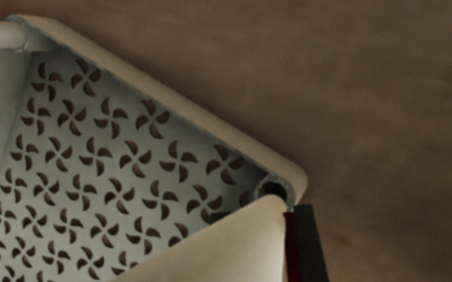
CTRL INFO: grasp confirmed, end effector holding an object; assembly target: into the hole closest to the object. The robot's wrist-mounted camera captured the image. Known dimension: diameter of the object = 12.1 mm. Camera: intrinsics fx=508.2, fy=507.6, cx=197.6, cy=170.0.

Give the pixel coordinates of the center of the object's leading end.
x=271, y=209

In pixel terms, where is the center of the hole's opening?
x=272, y=196

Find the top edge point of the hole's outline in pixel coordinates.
x=272, y=181

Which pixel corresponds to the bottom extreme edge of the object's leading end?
x=270, y=224

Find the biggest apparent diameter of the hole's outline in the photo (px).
30

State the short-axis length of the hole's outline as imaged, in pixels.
27

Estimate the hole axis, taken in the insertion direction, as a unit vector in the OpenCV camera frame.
[0.41, -0.22, 0.88]

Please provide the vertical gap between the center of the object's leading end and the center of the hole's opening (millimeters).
10.4

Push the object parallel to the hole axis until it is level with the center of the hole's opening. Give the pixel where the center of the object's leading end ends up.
x=278, y=202

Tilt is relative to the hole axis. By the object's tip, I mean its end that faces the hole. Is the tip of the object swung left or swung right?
It's swung left.

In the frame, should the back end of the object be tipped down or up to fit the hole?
down

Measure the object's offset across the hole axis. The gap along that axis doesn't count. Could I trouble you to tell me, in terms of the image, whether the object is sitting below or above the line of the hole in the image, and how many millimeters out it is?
Below, 2.4 mm

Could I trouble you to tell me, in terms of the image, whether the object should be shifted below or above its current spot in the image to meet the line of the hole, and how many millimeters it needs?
Above, 2.4 mm
